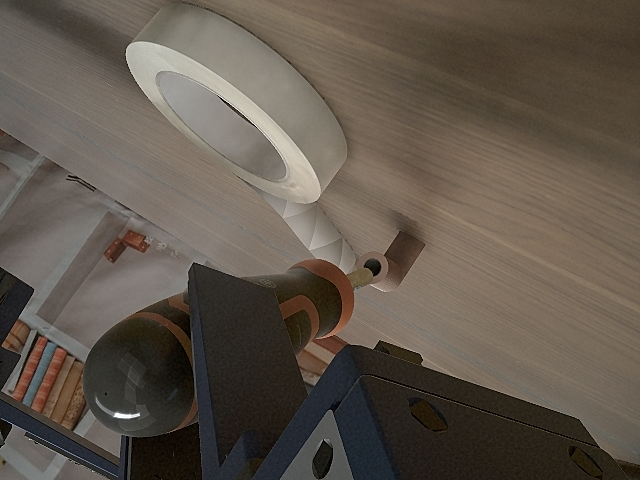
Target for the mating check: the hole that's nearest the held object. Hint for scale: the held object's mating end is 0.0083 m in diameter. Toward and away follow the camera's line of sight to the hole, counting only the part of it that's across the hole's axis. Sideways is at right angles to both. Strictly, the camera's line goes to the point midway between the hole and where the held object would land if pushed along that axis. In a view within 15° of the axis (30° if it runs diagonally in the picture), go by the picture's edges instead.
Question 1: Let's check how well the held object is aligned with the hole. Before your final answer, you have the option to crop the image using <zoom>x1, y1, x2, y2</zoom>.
<zoom>320, 230, 420, 330</zoom>
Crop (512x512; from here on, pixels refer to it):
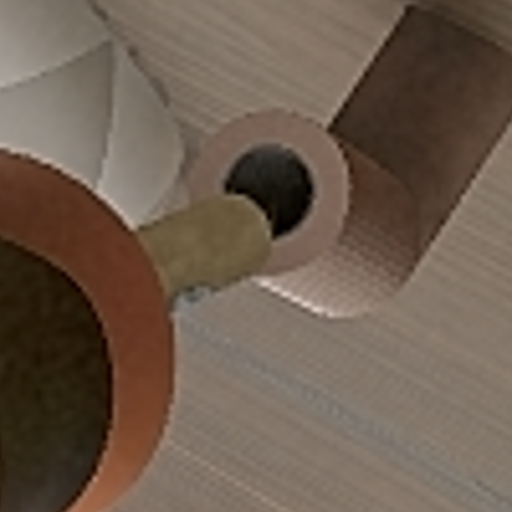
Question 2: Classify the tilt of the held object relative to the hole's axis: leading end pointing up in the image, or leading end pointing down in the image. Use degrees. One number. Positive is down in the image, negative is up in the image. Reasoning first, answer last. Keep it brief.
Leading end at (230, 236)
30 mm back along its center line: (97, 296)
If it were straight, that would be at (133, 185)
The difference has a component of 114.9 px down in the image
At about 11.7 px/mm, that's 114.9 / 11.7 = 9.8 mm
Its rear end leans asin(9.8 / 30) = 19° that way, so its leading end points up in the image
So: -19
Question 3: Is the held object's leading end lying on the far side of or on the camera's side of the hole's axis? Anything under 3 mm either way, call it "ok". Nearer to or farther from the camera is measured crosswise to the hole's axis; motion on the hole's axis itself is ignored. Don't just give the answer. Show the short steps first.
Leading end at (230, 236), hole at (268, 192)
Gap along the axis ≈ 21.4 mm
Pushed straight in, it lands at (290, 268)
Its miss has a component of 56.5 px towards the camera
Scale that way ≈ 9.62 px/mm
Offset = 56.5 / 9.62 = 5.9 mm
So: camera's side
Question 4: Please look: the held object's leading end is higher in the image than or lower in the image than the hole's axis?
lower
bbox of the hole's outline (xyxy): [224, 148, 312, 237]
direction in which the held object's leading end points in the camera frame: [0.44, -0.12, 0.89]
